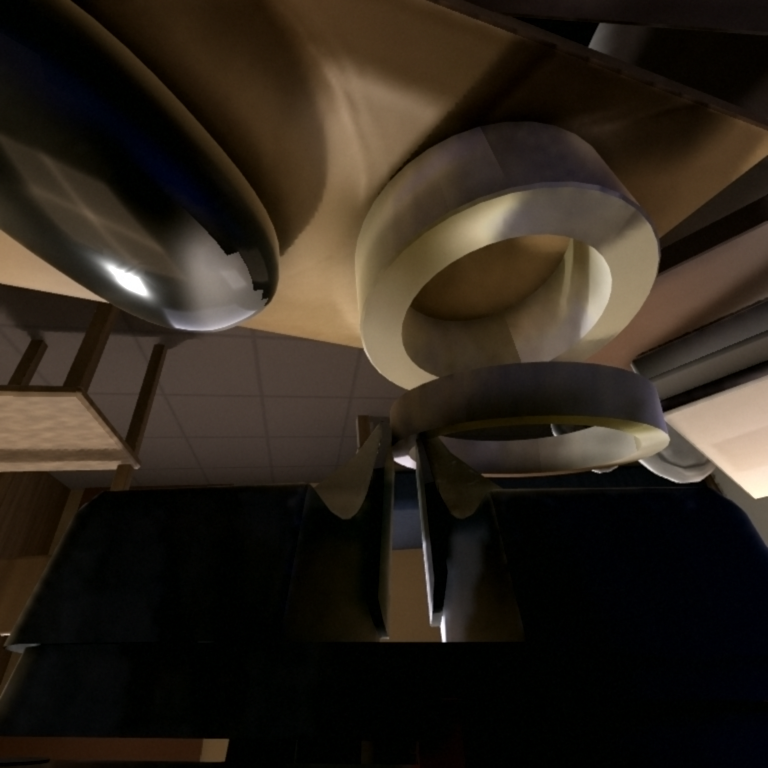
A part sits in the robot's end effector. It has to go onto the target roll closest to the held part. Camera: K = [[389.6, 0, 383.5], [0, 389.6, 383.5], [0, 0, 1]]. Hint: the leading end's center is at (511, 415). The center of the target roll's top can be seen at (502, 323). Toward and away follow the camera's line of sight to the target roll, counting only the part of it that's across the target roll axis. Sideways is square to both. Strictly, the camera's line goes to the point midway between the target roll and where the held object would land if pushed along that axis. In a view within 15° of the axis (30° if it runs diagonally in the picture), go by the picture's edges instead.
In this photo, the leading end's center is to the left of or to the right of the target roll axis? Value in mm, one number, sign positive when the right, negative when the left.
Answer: -7.3

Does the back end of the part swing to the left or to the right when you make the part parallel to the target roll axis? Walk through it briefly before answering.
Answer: Leading end at (511, 415)
10 mm back along its center line: (514, 441)
If it were straight, that would be at (519, 439)
The difference has a component of 5.5 px to the left
At about 2.91 px/mm, that's 5.5 / 2.91 = 1.9 mm
Its back end leans asin(1.9 / 10) = 11° that way, so its leading end points to the right
Answer: Right

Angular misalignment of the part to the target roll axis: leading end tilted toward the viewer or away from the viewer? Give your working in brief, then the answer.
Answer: Leading end at (511, 415)
10 mm back along its center line: (514, 441)
If it were straight, that would be at (519, 439)
The difference has a component of 1.4 px away from the viewer
At about 1.1 px/mm, that's 1.4 / 1.1 = 1.3 mm
Its back end leans asin(1.3 / 10) = 7° that way, so its leading end points toward the viewer
Answer: Toward

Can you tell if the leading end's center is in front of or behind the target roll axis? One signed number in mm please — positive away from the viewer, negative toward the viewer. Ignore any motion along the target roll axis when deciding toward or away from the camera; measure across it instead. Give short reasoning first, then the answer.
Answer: Leading end at (511, 415), target roll at (502, 323)
Gap along the axis ≈ 31.8 mm
Pushed straight on, it lands at (490, 348)
Its miss has a component of 19.3 px away from the viewer
Scale that way ≈ 1.51 px/mm
Offset = 19.3 / 1.51 = 12.8 mm
Answer: 12.8

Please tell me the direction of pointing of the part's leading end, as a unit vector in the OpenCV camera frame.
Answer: [0.03, -0.92, 0.39]

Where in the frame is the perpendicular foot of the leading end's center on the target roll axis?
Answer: (527, 393)
